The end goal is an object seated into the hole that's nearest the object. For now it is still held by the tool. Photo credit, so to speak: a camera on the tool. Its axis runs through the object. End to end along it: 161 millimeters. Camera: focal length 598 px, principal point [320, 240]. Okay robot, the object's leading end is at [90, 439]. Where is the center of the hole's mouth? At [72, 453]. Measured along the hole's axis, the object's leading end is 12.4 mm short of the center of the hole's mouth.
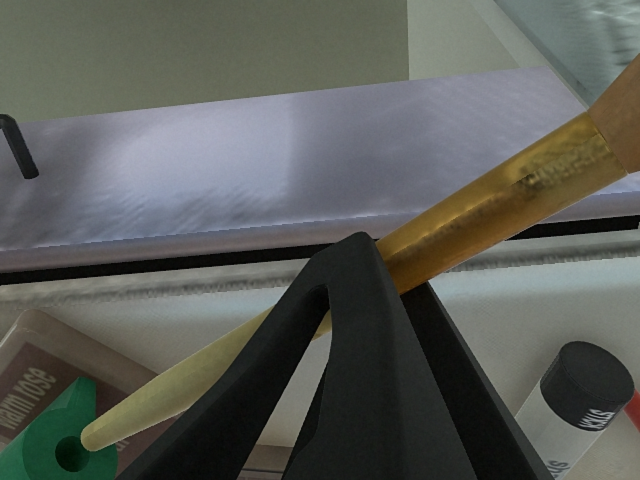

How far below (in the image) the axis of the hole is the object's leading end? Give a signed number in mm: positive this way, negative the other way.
+0.2
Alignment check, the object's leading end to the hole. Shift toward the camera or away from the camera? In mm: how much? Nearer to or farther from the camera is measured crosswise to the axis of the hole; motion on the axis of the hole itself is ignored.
Away, 2.3 mm
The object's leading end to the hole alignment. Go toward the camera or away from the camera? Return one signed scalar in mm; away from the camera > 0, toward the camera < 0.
+2.3
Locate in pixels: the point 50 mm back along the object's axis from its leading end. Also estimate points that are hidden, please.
[213, 365]
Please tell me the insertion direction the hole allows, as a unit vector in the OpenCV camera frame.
[-0.69, 0.59, 0.43]
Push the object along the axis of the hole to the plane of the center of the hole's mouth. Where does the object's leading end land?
[67, 459]
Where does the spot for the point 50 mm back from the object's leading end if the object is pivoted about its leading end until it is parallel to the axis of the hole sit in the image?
[201, 344]
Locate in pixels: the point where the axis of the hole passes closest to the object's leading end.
[95, 434]
